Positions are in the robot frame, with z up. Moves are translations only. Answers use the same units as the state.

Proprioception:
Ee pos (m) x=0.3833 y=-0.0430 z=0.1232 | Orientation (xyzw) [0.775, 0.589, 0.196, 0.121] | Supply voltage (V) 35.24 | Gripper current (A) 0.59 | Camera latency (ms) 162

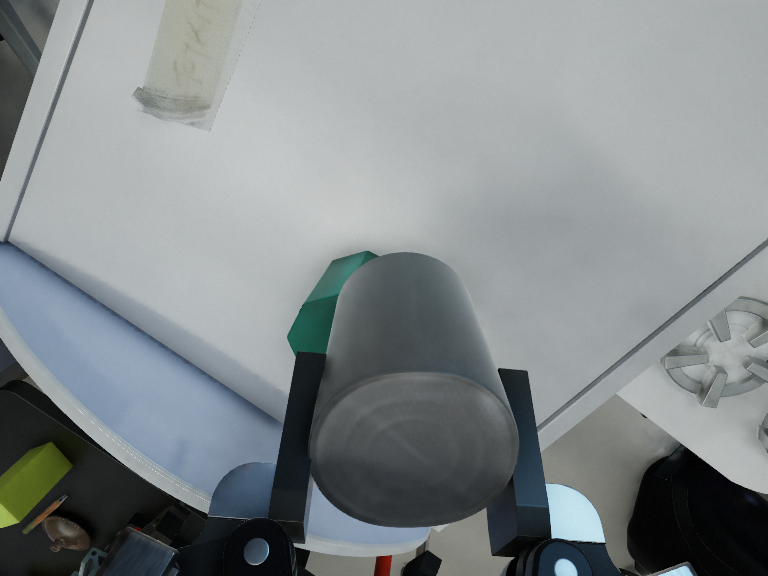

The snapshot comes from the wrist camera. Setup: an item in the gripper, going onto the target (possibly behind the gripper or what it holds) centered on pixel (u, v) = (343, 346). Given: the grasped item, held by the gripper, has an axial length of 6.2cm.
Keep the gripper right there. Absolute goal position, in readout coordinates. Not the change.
x=0.3833 y=-0.0430 z=0.1232

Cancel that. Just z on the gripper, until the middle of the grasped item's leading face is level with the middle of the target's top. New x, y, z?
x=0.3833 y=-0.0430 z=0.1191
